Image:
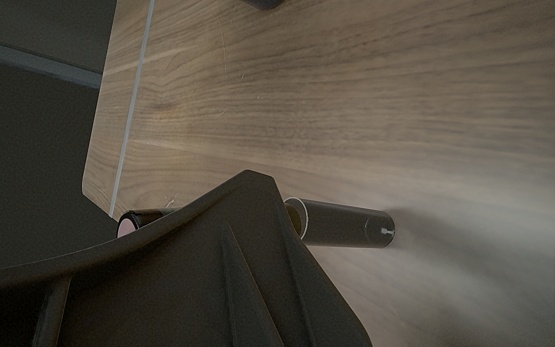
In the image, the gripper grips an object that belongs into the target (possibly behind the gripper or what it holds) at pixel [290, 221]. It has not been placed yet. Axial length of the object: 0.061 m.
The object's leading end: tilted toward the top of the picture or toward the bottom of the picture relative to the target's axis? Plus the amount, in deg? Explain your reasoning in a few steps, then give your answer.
Leading end at [287, 224]
10 mm back along its center line: [267, 226]
If it were straight, that would be at [266, 222]
The difference has a component of 4.3 px toward the bottom of the picture
At about 2.79 px/mm, that's 4.3 / 2.79 = 1.5 mm
Its tail end leans asin(1.5 / 10) = 9° that way, so its leading end points toward the top of the picture
Answer: up, 9°
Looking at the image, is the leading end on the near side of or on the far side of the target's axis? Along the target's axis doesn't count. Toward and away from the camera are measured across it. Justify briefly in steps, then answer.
Leading end at [287, 224], target at [290, 221]
Gap along the axis ≈ 3.8 mm
Pushed straight in, it lands at [294, 224]
Its miss has a component of 4.2 px to the near side
Scale that way ≈ 1.7 px/mm
Offset = 4.2 / 1.7 = 2.5 mm
Answer: near side
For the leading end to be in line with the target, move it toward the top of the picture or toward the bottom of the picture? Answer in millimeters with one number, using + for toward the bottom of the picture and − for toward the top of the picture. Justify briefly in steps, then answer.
Leading end at [287, 224], target at [290, 221]
Gap along the axis ≈ 3.8 mm
Pushed straight in, it lands at [294, 224]
Its miss has a component of 3.4 px toward the bottom of the picture
Scale that way ≈ 2.6 px/mm
Offset = 3.4 / 2.6 = 1.3 mm
Answer: -1.3
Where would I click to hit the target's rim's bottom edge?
[288, 244]
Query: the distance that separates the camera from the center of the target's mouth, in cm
15.0 cm
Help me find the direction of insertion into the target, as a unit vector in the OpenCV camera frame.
[0.77, 0.15, 0.62]
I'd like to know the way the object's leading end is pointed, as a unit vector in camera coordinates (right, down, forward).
[0.73, 0.00, 0.68]
